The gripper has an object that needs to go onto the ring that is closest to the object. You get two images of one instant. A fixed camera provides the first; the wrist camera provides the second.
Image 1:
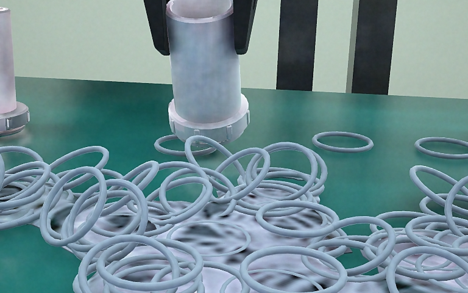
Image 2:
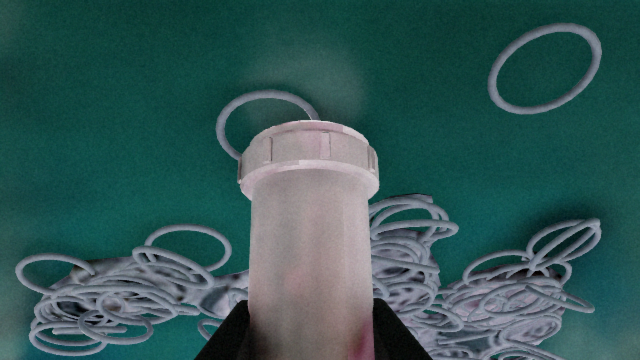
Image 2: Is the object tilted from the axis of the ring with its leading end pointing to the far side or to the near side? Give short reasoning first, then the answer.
If it were straight, the object would be seen about 46° from end-on
It's seen about 64° from end-on
Its tail end leans 64 - 46 = 18° to the far side, so its leading end points to the near side
Answer: near side
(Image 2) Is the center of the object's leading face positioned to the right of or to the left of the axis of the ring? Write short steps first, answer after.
Leading end at (309, 147), ring at (268, 133)
Gap along the axis ≈ 5.9 mm
Pushed straight on, it lands at (307, 129)
Its miss has a component of 39.0 px right
Scale that way ≈ 4.35 px/mm
Offset = 39.0 / 4.35 = 9.0 mm
Answer: right
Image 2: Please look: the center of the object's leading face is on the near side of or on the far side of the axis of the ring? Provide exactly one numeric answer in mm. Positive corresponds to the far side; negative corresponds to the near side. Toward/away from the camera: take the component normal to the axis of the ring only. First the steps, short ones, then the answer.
Image 2: leading end at (309, 147), ring at (268, 133)
Image 1: leading end at (209, 128), ring at (185, 142)
Let g be the gap along the axis, d the offset away from image 2's camera, and s the offset to the right in image 2
s ≈ 9.0 mm
In image 2 it looks 3.2 mm out along the axis: 0.69 g + 0.72 d - 0.04 s = 3.2
In image 1 it looks 5.6 mm out along the axis: 0.95 g - 0.3 d - 0.03 s = 5.6
Solving: g = 5.9 mm, d = -0.8 mm
Answer: -0.8
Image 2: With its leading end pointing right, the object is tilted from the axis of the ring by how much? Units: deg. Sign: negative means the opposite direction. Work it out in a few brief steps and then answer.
Leading end at (309, 147)
30 mm back along its center line: (310, 281)
If it were straight, that would be at (320, 262)
The difference has a component of 9.3 px left
At about 5.17 px/mm, that's 9.3 / 5.17 = 1.8 mm
Its tail end leans asin(1.8 / 30) = 3° that way, so its leading end points right
Answer: 3
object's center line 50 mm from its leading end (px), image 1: (200, 6)
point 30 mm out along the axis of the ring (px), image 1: (187, 64)
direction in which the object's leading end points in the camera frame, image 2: [-0.01, -0.92, 0.38]
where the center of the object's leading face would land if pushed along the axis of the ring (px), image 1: (209, 143)
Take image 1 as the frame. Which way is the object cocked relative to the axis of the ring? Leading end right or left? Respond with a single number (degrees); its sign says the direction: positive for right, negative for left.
5
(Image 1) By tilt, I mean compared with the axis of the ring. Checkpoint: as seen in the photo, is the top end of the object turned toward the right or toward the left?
left
